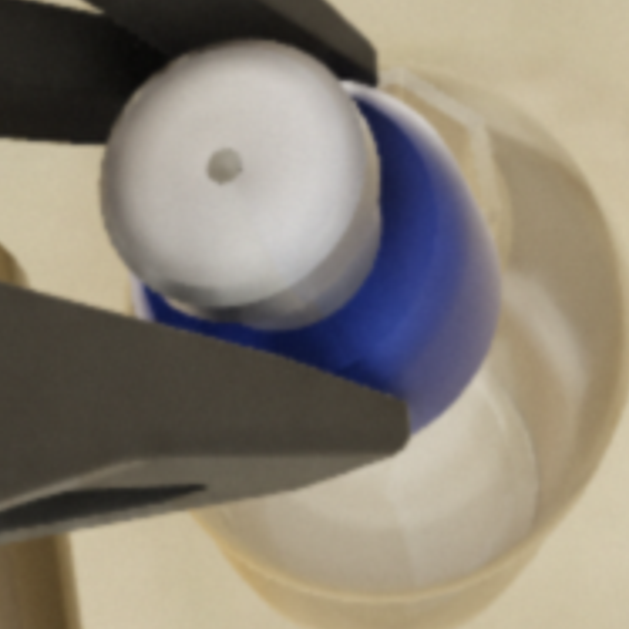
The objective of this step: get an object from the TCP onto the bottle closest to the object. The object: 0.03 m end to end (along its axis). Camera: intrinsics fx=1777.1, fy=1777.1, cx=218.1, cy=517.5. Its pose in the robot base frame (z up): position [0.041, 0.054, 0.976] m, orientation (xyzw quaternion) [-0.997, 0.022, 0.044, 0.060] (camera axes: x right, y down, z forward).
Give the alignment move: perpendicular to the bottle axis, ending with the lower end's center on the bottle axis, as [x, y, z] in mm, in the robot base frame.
[3.4, 10.0, 0.0]
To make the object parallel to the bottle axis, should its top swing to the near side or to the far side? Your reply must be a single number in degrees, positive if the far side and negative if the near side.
-4
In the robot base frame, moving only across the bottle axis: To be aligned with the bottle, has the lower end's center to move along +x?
Yes
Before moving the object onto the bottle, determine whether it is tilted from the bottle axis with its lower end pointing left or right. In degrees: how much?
Right, 13 deg
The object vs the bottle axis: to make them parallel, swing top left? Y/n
No
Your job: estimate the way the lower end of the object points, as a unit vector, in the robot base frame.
[0.22, -0.07, -0.97]
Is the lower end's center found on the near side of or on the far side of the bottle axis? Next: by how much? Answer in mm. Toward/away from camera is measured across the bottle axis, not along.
Near side, 10.0 mm
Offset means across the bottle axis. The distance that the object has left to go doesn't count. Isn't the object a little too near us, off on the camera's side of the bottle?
Yes
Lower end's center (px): [339, 297]
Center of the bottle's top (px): [375, 188]
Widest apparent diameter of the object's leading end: 329 px
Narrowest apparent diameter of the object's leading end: 301 px
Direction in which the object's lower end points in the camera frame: [0.31, 0.17, 0.93]
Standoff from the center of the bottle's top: 3.5 mm
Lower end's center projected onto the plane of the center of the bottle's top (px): [340, 307]
